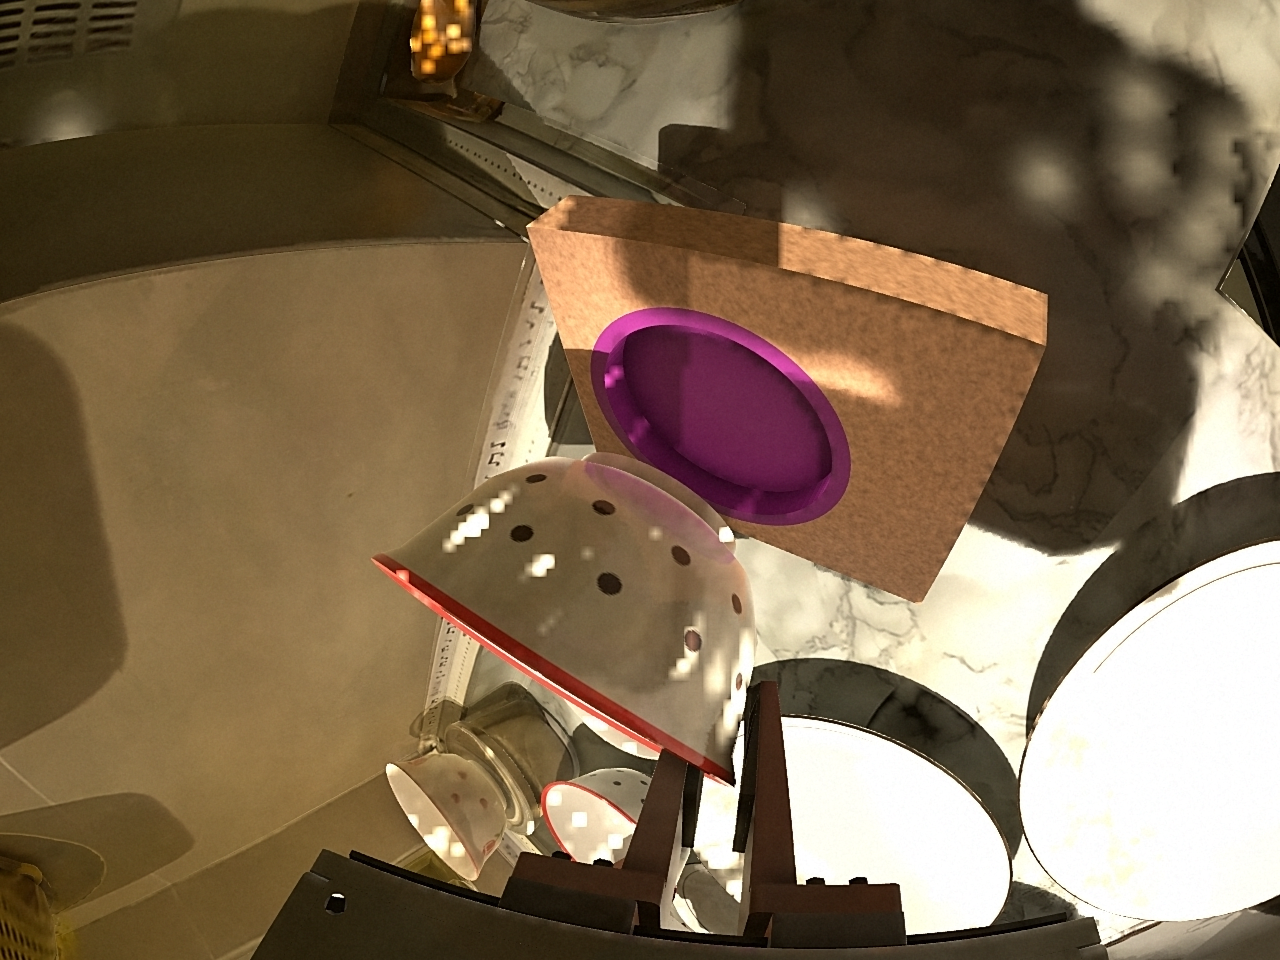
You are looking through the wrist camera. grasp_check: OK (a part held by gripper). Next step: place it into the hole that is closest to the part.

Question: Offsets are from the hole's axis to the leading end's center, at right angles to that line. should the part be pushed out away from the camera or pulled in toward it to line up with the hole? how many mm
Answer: pulled in toward the camera, 15.6 mm
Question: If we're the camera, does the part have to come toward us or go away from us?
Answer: toward us
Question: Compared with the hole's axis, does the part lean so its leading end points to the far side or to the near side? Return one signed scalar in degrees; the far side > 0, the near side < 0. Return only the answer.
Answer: -5
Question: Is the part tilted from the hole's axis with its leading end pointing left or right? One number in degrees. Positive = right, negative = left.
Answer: -2
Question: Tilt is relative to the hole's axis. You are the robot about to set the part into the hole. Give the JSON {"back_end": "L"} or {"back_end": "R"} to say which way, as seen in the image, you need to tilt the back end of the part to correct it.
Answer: {"back_end": "L"}
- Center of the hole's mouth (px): [711, 430]
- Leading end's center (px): [655, 511]
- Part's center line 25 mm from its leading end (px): [612, 580]
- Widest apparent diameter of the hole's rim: 254 px
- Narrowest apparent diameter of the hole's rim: 151 px
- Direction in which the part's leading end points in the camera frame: [0.50, -0.77, 0.39]
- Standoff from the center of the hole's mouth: 25.0 mm
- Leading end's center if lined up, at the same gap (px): [670, 491]
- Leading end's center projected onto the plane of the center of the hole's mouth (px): [694, 453]
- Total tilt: 5°
